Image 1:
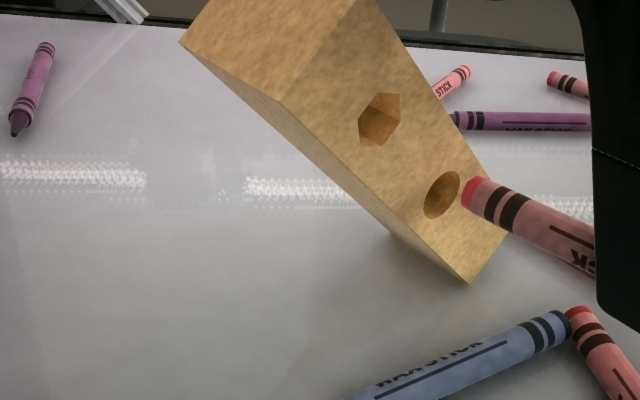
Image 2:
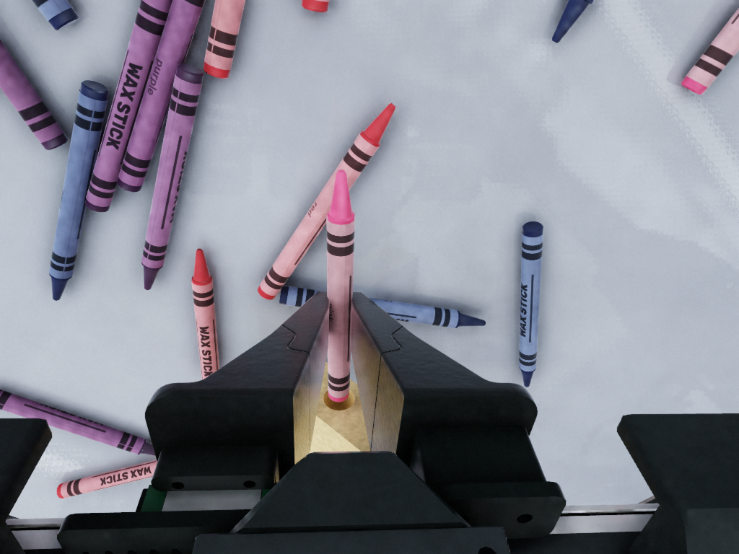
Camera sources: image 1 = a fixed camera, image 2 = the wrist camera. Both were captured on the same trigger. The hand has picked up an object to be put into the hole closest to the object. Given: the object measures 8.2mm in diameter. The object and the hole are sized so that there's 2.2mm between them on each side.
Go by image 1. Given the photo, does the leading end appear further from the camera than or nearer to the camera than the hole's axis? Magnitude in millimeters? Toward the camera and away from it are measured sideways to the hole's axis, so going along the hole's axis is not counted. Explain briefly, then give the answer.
Image 1: leading end at [470, 191], hole at [442, 195]
Image 2: leading end at [338, 394], hole at [339, 398]
Let g be the gap along the axis, d the offset away from image 1's camera, and s the offset downward in image 1
s ≈ -4.0 mm
In image 1 it looks 5.0 mm out along the axis: 0.87 g + 0.5 d + 0.01 s = 5.0
In image 2 it looks -0.2 mm across the axis (right is positive): -0.84 d + 0.54 s = -0.2
Solving: g = 7.1 mm, d = -2.3 mm
=> 2.3 mm nearer
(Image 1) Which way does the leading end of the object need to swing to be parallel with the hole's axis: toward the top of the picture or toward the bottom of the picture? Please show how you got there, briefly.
Leading end at [470, 191]
20 mm back along its center line: [550, 230]
If it were straight, that would be at [548, 234]
The difference has a component of 5.2 px toward the top of the picture
At about 5.0 px/mm, that's 5.2 / 5.0 = 1.0 mm
Its tail end leans asin(1.0 / 20) = 3° that way, so its leading end points toward the bottom of the picture
=> up
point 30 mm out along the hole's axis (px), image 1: [554, 260]
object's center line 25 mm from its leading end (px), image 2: [339, 348]
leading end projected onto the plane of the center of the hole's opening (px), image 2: [338, 407]
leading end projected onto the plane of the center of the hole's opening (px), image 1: [446, 177]
